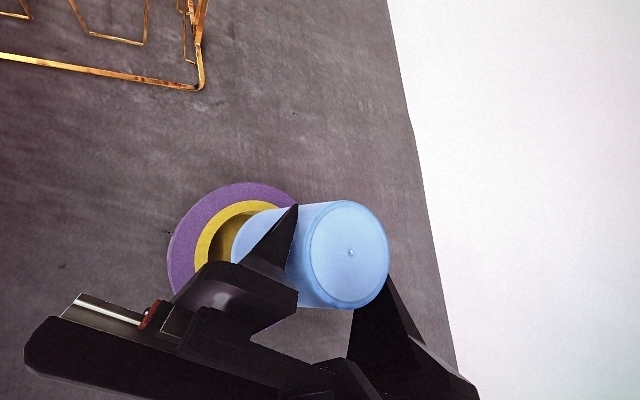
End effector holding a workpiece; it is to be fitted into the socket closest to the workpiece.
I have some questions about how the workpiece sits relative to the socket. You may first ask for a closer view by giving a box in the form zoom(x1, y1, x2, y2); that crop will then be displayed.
zoom(170, 130, 420, 380)
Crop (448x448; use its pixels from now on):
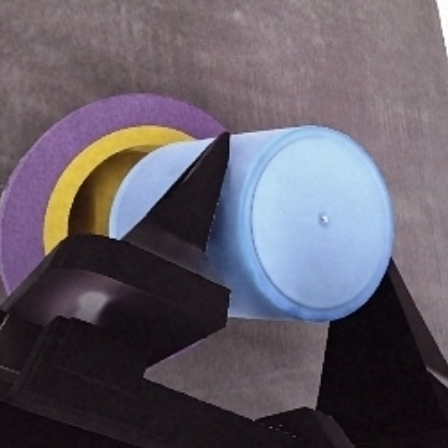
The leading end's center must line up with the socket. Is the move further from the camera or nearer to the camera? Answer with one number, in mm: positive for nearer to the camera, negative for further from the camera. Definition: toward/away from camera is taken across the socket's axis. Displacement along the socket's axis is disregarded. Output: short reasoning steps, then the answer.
Leading end at (195, 223), socket at (153, 222)
Gap along the axis ≈ 24.5 mm
Pushed straight in, it lands at (177, 221)
Its miss has a component of 23.4 px further from the camera
Scale that way ≈ 1.77 px/mm
Offset = 23.4 / 1.77 = 13.2 mm
Answer: 13.2
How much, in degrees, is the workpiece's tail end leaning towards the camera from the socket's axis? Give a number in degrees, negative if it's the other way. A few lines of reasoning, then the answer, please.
If it were straight, the workpiece would be seen about 24° from end-on
It's seen about 21° from end-on
Its tail end leans 24 - 21 = 3° nearer to the camera, so its leading end points further from the camera
Answer: 3
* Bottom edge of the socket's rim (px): (141, 307)
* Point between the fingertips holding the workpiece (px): (296, 181)
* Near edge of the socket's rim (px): (68, 215)
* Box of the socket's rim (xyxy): [67, 144, 223, 306]
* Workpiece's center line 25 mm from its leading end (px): (215, 222)
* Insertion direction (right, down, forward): [-0.55, 0.16, 0.82]
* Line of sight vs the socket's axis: 19°
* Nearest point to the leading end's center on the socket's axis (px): (170, 224)
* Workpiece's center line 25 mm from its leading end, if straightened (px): (217, 225)
